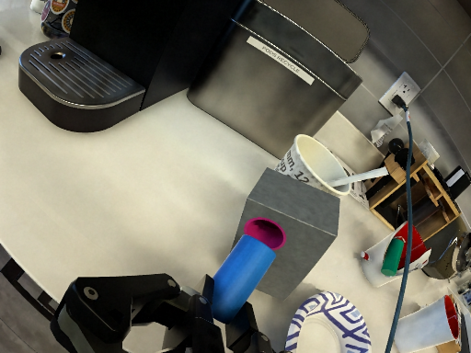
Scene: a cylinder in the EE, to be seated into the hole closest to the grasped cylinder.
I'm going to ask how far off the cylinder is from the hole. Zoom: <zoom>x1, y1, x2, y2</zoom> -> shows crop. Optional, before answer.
<zoom>200, 210, 340, 350</zoom>
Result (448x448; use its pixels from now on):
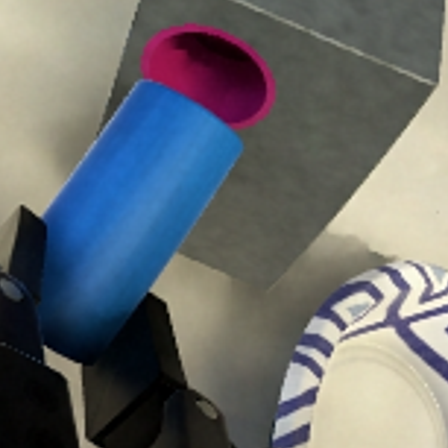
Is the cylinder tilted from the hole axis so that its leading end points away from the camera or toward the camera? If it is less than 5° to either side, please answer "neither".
toward
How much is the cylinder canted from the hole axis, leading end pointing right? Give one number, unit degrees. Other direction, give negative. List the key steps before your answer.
Leading end at [191, 113]
50 mm back along its center line: [66, 292]
If it were straight, that would be at [103, 289]
The difference has a component of 33.8 px left
At about 4.87 px/mm, that's 33.8 / 4.87 = 6.9 mm
Its tail end leans asin(6.9 / 50) = 8° that way, so its leading end points right
Final answer: 8
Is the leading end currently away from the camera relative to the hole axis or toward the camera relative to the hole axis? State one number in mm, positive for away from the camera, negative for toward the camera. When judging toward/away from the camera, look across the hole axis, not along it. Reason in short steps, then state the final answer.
Leading end at [191, 113], hole at [206, 80]
Gap along the axis ≈ 11.4 mm
Pushed straight in, it lands at [206, 81]
Its miss has a component of 1.0 px away from the camera
Scale that way ≈ 2.84 px/mm
Offset = 1.0 / 2.84 = 0.4 mm
Final answer: 0.4
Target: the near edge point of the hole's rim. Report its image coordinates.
[225, 39]
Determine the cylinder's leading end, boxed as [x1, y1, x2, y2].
[138, 77, 245, 148]
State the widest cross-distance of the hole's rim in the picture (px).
123 px
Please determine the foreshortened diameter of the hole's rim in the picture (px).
85 px
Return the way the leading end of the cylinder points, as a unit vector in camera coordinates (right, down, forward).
[0.56, -0.74, 0.37]
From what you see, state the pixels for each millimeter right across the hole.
4.1
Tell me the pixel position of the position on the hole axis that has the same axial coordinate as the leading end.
[191, 112]
